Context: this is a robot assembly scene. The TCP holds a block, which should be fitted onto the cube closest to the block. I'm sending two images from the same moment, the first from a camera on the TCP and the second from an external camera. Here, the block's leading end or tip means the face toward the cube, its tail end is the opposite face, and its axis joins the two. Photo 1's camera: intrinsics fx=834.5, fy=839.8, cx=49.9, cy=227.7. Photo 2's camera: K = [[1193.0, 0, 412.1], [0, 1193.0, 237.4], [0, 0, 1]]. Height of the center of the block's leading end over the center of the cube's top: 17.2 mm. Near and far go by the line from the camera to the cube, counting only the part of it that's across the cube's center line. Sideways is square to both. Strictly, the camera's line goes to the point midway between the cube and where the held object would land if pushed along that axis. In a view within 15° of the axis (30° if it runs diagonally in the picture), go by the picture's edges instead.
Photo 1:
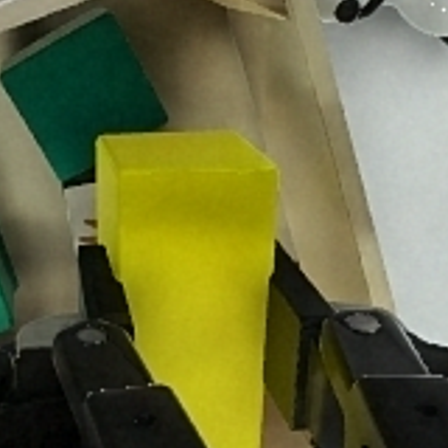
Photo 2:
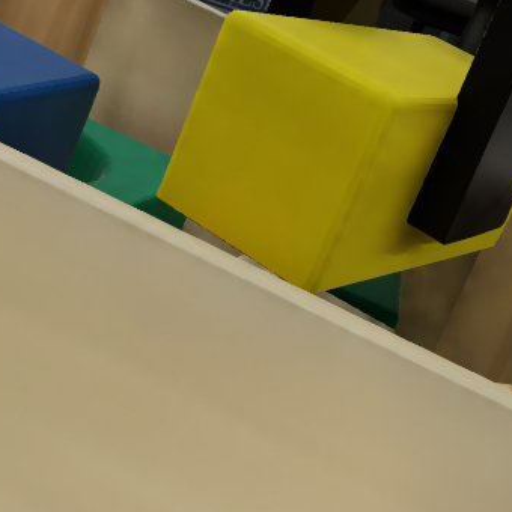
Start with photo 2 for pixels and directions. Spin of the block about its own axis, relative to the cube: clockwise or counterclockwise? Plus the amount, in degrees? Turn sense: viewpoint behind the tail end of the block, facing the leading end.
Clockwise, 9.4 deg
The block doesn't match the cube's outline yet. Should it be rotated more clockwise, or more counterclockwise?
It should be rotated more counterclockwise.
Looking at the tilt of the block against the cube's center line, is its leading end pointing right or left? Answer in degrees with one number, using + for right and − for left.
1.2
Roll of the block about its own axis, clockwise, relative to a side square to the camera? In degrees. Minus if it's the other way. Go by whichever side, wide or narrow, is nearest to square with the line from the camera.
26.2
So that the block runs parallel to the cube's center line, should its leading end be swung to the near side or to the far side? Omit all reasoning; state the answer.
Near side
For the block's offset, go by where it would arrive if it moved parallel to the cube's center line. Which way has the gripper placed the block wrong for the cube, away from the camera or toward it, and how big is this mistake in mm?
Toward the camera, 2.8 mm.
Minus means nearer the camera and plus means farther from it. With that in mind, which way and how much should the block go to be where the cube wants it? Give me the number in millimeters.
+2.8 mm
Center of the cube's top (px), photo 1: (137, 236)
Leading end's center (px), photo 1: (163, 267)
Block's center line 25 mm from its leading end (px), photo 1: (185, 317)
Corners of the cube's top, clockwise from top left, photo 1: (61, 187), (193, 161), (210, 284), (85, 308)
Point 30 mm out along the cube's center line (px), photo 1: (157, 283)
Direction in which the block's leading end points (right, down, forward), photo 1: [-0.03, -0.33, 0.94]
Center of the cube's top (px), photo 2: (290, 307)
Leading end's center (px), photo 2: (342, 224)
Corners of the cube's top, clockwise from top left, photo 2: (164, 279), (253, 248), (402, 331), (334, 378)
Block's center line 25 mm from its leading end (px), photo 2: (402, 78)
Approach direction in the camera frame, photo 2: [-0.40, 0.87, 0.27]
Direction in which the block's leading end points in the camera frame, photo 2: [-0.38, 0.87, 0.31]
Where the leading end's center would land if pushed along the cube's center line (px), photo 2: (301, 318)
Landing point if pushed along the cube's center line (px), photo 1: (151, 242)
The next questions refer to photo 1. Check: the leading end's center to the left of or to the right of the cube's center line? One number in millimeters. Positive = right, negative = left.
2.5
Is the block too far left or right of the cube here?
right
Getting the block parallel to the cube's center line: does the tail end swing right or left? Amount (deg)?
Right, 1.1 deg
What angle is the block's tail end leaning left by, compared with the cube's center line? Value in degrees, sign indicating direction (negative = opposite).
1.1
